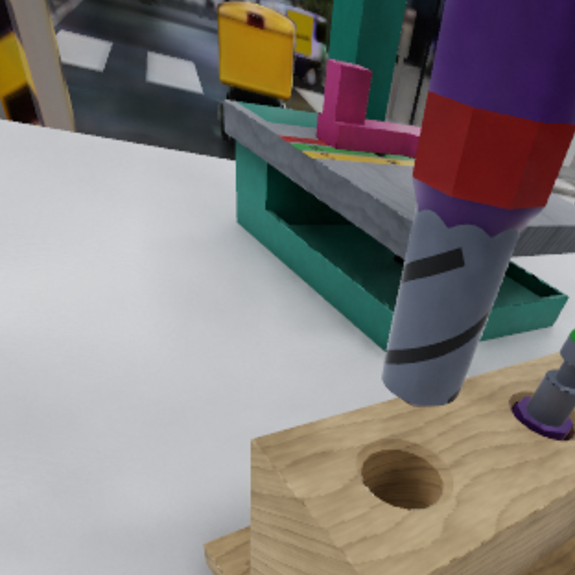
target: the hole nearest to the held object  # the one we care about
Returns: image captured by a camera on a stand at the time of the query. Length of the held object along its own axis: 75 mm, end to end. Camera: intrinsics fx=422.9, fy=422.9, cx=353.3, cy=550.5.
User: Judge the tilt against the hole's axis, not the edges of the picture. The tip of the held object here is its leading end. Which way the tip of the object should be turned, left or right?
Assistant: It should be turned to the left.

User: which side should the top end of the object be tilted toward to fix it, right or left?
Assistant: right

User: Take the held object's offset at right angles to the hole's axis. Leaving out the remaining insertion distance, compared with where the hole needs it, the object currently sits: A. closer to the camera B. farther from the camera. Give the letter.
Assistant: A

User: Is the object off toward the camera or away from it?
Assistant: toward

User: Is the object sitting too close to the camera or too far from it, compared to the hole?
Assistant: Too close

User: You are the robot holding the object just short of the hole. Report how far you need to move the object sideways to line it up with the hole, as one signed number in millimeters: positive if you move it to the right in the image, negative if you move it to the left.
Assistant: +2.7 mm

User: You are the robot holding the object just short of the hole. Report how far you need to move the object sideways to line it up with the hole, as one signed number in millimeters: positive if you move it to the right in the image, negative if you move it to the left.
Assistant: +2.7 mm

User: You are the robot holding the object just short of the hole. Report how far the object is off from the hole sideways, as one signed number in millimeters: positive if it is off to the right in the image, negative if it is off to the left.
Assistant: -2.7 mm
